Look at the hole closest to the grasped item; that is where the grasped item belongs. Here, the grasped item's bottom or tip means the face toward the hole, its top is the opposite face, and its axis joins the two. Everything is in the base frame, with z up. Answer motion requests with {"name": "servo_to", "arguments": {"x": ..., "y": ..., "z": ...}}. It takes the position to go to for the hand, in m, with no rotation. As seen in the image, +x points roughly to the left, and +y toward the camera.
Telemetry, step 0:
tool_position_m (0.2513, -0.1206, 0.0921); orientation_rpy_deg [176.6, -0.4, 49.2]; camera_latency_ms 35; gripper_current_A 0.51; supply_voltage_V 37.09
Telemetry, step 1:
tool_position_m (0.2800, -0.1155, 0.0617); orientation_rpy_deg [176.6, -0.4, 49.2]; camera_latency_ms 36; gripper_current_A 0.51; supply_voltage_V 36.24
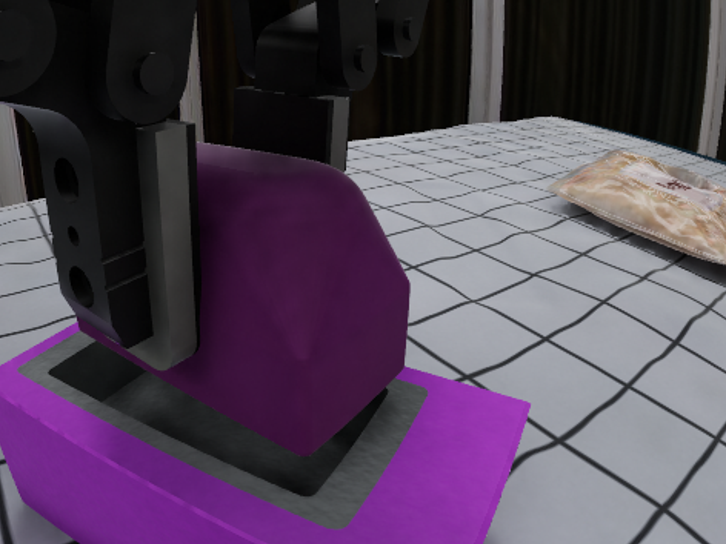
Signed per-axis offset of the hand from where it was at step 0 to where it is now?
(0.0287, 0.0051, -0.0304)

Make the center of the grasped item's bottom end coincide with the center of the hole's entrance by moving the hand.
{"name": "servo_to", "arguments": {"x": 0.2841, "y": -0.1137, "z": 0.0549}}
